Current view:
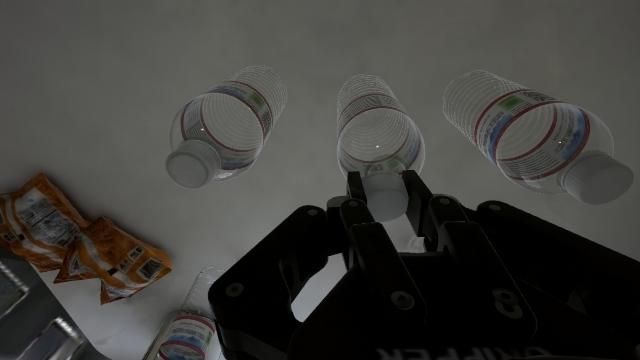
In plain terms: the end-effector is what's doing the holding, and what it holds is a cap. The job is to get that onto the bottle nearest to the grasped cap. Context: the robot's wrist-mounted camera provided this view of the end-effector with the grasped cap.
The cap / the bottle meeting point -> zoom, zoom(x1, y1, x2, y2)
zoom(320, 110, 430, 220)
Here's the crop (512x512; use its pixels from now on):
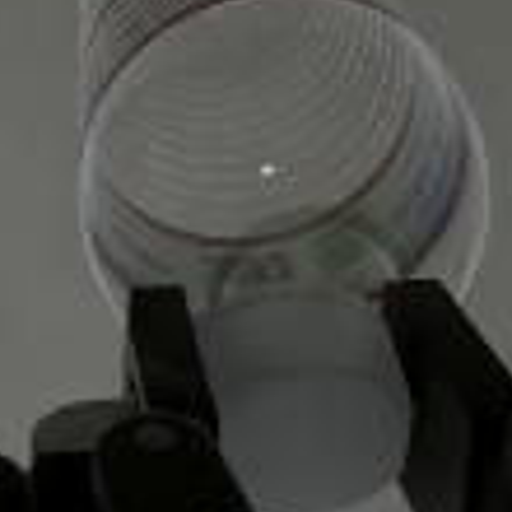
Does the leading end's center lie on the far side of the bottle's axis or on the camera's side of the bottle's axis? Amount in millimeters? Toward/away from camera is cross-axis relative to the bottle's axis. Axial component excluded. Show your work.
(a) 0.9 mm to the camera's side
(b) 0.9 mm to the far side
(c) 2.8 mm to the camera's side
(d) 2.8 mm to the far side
Leading end at x=279, y=366, bottle at x=310, y=307
Gap along the axis ≈ 16.3 mm
Pushed straight on, it lands at x=263, y=302
Its miss has a component of 17.4 px towards the camera
Scale that way ≈ 6.23 px/mm
Offset = 17.4 / 6.23 = 2.8 mm
Answer: c
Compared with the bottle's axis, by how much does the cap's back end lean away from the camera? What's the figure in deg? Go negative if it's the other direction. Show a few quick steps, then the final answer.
If it were straight, the cap would be seen about 34° from end-on
It's seen about 43° from end-on
Its back end leans 43 - 34 = 9° away from the camera, so its leading end points towards the camera
Answer: 9
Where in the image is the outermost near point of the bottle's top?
x=285, y=214
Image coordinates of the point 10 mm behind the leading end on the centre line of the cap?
x=292, y=421
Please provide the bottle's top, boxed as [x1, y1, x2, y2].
[202, 211, 421, 396]
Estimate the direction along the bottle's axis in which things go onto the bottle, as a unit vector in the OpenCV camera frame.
[0.05, -0.51, 0.86]
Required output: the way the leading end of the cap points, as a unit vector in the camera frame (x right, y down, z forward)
[0.00, -0.64, 0.77]
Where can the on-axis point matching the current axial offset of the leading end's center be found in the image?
x=331, y=371
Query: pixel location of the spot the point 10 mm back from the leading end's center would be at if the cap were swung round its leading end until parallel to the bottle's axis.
x=290, y=411
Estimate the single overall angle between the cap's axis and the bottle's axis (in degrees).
10
